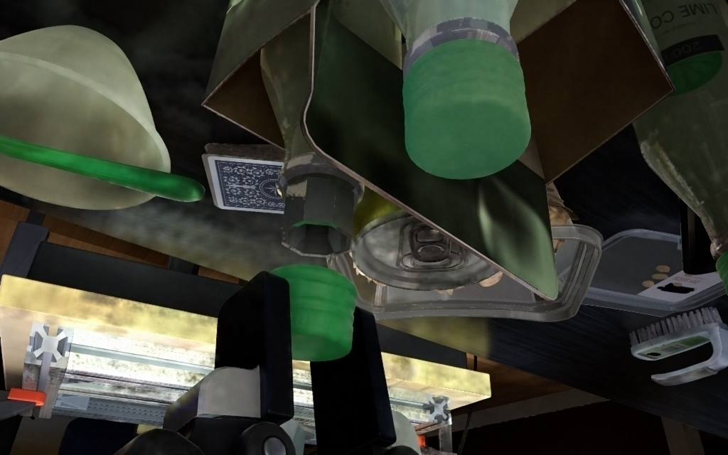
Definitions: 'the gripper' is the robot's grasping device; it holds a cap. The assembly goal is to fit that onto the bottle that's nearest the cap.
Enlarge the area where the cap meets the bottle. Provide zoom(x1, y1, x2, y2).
zoom(180, 160, 400, 380)
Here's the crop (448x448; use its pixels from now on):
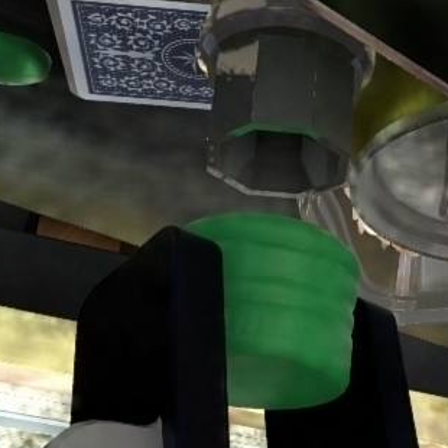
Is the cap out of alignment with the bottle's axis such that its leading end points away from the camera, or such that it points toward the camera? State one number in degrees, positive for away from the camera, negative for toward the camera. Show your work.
If it were straight, the cap would be seen about 64° from end-on
It's seen about 67° from end-on
Its back end leans 67 - 64 = 3° away from the camera, so its leading end points toward the camera
So: -3
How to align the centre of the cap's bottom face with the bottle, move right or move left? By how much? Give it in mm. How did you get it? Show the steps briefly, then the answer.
Leading end at [263, 249], bottle at [277, 163]
Gap along the axis ≈ 12.1 mm
Pushed straight on, it lands at [270, 171]
Its miss has a component of 5.8 px left
Scale that way ≈ 7.3 px/mm
Offset = 5.8 / 7.3 = 0.8 mm
So: Right, 0.8 mm
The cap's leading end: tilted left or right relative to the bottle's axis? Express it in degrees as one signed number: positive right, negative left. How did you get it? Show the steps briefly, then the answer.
Leading end at [263, 249]
10 mm back along its center line: [254, 321]
If it were straight, that would be at [257, 320]
The difference has a component of 2.6 px left
At about 7.86 px/mm, that's 2.6 / 7.86 = 0.3 mm
Its back end leans asin(0.3 / 10) = 2° that way, so its leading end points right
So: 2
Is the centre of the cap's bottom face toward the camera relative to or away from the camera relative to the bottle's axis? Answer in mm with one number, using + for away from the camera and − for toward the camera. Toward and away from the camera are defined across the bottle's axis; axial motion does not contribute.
2.3
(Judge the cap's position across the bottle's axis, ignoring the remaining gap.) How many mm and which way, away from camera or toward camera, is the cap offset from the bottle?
2.3 mm away from the camera.
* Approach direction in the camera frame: [0.03, -0.85, 0.53]
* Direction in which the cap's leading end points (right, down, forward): [0.07, -0.87, 0.50]
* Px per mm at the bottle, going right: 7.3
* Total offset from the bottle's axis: 2.5 mm
